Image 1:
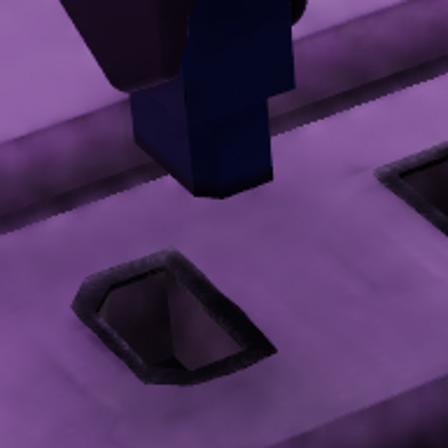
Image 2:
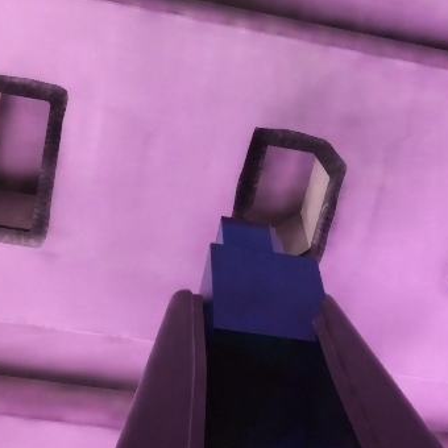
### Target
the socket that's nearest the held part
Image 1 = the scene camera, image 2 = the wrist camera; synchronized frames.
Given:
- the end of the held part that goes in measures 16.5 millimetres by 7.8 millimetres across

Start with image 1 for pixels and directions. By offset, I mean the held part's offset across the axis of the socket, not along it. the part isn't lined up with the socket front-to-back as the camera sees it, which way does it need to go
forward, toward the camera

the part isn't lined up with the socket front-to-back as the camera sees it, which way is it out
back, away from the camera

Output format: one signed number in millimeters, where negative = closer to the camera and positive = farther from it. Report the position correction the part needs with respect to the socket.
-5.3

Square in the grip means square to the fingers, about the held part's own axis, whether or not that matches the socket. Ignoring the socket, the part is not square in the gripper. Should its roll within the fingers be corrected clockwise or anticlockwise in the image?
Anticlockwise

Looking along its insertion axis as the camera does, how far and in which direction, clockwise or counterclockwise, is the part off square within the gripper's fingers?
It's 8.8° clockwise off square in the fingers.

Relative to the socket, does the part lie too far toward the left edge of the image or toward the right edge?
It lies too far toward the right edge.

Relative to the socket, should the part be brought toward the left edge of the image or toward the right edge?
It should be brought toward the left edge.

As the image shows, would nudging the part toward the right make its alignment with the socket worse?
Yes
